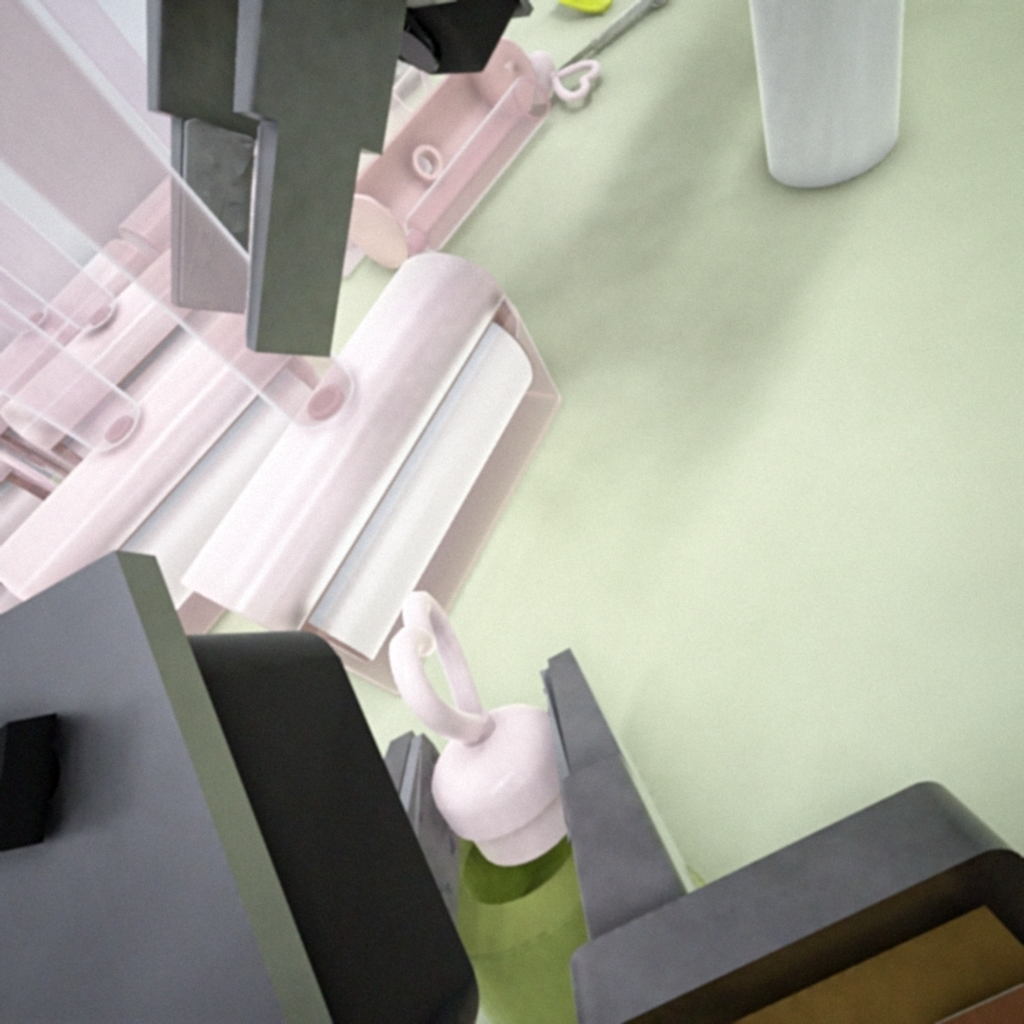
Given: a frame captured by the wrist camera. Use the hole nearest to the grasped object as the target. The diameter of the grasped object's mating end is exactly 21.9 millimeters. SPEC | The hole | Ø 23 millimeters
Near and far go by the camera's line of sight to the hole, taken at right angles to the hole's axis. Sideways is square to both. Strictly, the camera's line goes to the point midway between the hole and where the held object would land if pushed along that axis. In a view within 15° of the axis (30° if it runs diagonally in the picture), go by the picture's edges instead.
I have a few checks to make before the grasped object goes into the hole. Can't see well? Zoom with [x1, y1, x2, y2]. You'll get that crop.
[350, 460, 840, 950]
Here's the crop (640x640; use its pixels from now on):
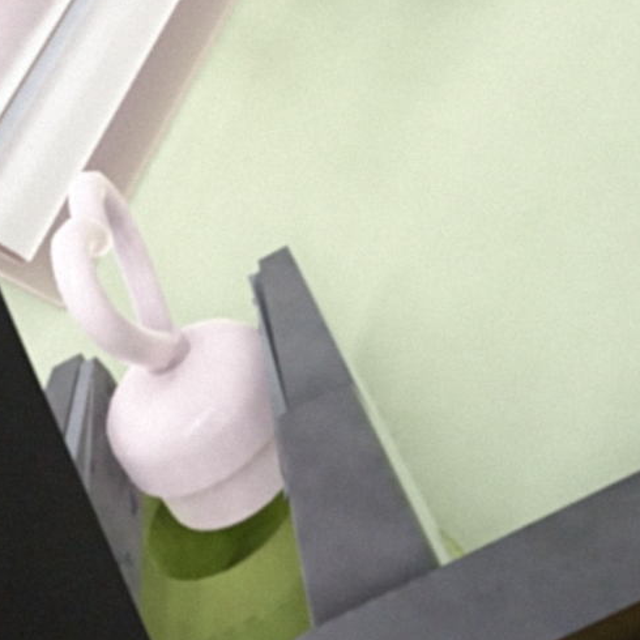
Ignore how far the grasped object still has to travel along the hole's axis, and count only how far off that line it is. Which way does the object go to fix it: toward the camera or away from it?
Away from the camera, 4.3 mm.
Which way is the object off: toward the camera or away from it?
Toward the camera, 4.3 mm.
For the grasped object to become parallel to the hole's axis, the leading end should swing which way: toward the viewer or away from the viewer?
toward
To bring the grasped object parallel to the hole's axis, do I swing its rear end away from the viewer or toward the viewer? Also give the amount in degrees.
3 degrees away
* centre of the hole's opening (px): (225, 499)
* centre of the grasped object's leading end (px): (235, 463)
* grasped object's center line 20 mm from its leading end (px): (155, 336)
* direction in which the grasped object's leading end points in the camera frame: [0.48, 0.85, 0.22]
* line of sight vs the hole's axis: 56 degrees
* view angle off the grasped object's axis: 55 degrees
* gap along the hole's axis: 5.8 mm
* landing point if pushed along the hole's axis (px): (258, 499)
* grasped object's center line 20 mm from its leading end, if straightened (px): (152, 334)
